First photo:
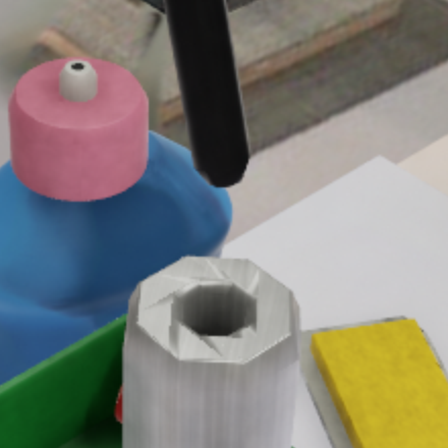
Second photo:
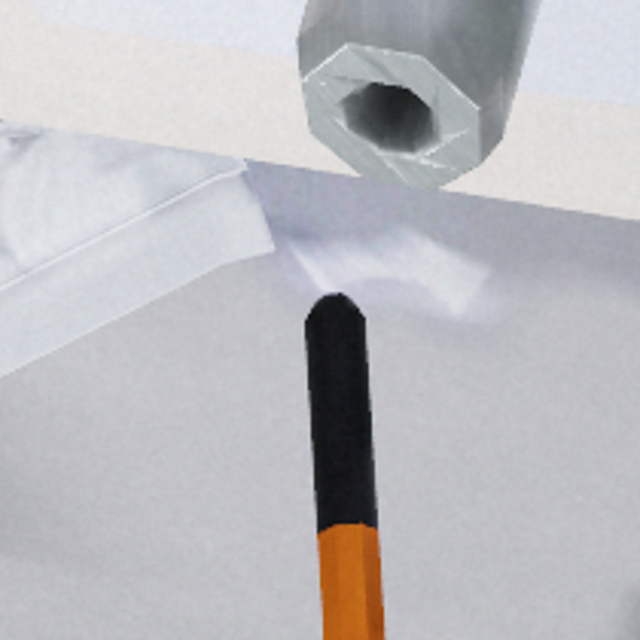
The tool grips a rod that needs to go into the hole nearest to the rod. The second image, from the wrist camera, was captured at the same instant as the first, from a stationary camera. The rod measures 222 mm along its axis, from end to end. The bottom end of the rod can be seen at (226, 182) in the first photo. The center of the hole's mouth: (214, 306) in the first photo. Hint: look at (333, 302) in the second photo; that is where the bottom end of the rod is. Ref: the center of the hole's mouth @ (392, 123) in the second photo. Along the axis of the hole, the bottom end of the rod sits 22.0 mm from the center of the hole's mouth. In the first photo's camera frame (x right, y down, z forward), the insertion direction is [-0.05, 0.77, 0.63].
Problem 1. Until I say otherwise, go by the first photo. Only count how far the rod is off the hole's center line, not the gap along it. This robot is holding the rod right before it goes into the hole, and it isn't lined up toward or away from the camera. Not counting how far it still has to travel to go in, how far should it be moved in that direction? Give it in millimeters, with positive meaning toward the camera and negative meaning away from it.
-1 mm
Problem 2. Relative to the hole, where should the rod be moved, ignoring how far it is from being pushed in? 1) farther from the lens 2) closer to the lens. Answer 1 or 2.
1
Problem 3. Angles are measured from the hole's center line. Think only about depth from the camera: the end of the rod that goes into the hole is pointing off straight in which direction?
Toward the camera
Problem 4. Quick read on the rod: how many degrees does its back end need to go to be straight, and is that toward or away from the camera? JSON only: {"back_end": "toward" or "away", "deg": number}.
{"back_end": "toward", "deg": 15}
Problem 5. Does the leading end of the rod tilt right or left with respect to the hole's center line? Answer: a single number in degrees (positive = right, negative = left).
+12
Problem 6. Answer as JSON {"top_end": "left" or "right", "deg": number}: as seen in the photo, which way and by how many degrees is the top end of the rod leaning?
{"top_end": "left", "deg": 12}
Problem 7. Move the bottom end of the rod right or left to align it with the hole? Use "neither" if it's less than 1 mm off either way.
neither
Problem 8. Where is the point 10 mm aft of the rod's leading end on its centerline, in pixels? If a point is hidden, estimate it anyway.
(213, 108)
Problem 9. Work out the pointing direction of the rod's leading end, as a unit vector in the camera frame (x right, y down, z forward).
[0.15, 0.90, 0.41]
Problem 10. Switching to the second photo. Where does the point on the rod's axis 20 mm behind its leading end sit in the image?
(343, 472)
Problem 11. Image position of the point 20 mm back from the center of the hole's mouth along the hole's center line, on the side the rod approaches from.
(345, 287)
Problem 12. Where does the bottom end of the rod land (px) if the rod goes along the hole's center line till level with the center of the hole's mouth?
(384, 121)
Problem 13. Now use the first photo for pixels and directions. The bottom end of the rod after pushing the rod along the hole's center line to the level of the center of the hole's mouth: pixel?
(218, 310)
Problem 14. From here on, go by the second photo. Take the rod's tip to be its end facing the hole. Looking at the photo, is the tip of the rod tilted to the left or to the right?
To the left.
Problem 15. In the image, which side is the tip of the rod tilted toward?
Left
